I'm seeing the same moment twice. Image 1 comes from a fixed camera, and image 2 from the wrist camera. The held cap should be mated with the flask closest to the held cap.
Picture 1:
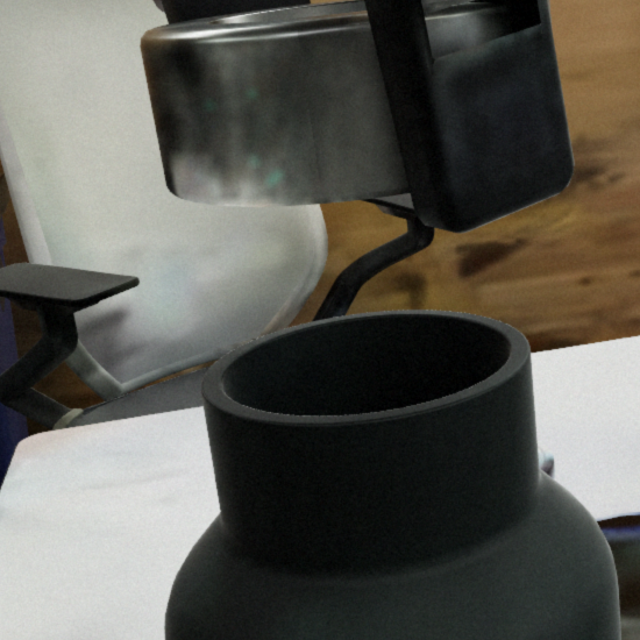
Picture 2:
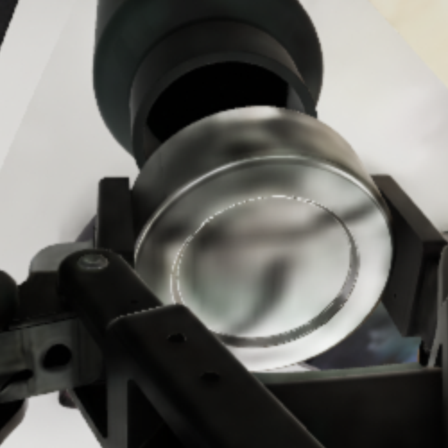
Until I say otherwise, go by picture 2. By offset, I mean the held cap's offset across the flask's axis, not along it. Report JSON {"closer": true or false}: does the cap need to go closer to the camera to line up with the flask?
{"closer": true}
